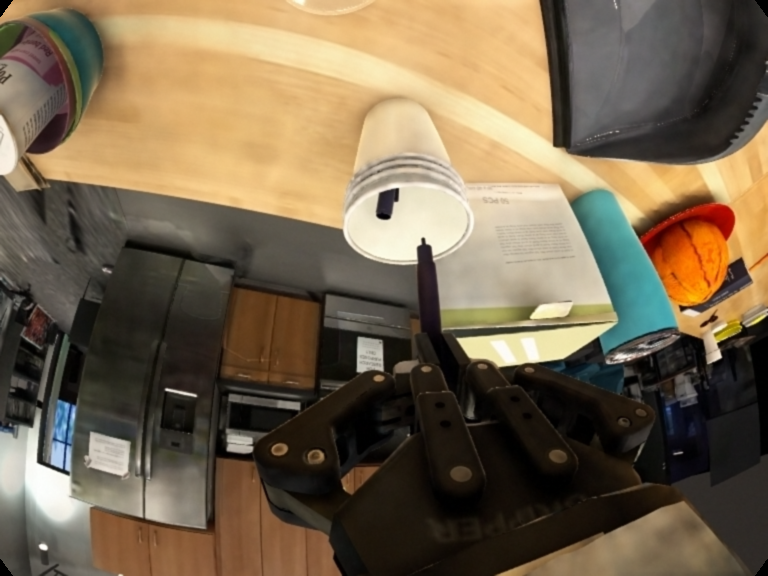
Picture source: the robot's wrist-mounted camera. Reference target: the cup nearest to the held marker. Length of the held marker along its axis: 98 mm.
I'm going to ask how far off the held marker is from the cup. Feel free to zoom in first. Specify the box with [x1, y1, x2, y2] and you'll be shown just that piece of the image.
[280, 80, 540, 340]
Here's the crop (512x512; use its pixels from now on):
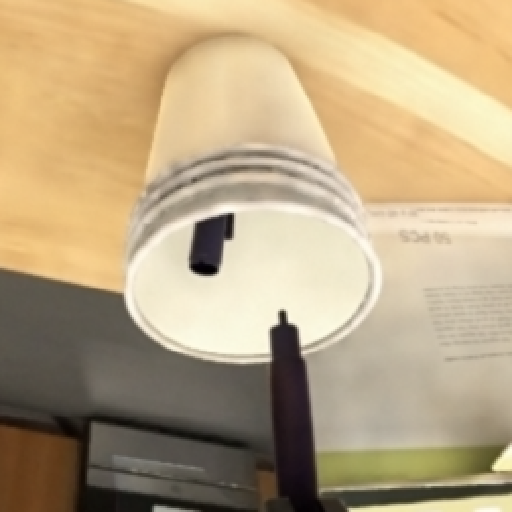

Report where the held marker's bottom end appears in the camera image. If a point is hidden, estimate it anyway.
[281, 310]

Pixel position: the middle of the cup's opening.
[253, 296]

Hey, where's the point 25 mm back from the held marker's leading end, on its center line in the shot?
[288, 382]

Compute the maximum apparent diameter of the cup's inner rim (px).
238

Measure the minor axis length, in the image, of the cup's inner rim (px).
149

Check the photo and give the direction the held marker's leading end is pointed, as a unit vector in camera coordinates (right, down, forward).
[-0.02, -0.91, 0.41]

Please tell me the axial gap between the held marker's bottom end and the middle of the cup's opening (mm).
3.4

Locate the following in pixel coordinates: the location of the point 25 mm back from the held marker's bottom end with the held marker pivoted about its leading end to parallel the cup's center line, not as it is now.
[290, 380]

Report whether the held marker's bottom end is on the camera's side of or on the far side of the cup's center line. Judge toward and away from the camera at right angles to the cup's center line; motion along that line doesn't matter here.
Far side

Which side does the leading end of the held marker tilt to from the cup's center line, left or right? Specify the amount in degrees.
1° right

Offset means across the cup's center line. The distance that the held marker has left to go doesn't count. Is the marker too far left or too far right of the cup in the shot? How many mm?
Right, 8.1 mm

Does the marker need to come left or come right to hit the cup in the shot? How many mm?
Left, 8.1 mm

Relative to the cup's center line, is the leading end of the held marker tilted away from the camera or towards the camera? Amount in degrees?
4° towards

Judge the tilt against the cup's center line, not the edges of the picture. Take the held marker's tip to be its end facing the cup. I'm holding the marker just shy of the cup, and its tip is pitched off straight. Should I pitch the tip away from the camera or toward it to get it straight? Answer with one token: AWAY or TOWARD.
AWAY
